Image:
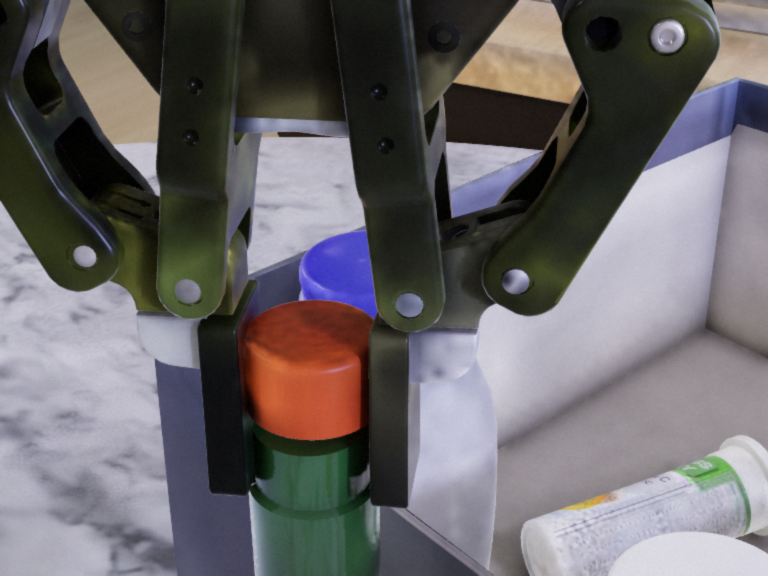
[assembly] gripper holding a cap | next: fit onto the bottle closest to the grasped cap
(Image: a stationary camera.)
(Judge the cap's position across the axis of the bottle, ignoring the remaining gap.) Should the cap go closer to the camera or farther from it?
Farther
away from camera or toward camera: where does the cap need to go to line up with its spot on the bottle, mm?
away from camera, 1.5 mm
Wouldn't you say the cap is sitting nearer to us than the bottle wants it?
Yes
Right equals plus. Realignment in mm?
-0.8 mm
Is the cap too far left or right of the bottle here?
right
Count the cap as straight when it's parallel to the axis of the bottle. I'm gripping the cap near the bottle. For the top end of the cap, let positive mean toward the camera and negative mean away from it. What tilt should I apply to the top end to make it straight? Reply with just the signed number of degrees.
2.2
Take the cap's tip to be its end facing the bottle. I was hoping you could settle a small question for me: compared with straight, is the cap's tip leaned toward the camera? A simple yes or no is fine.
Yes
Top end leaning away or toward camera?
away
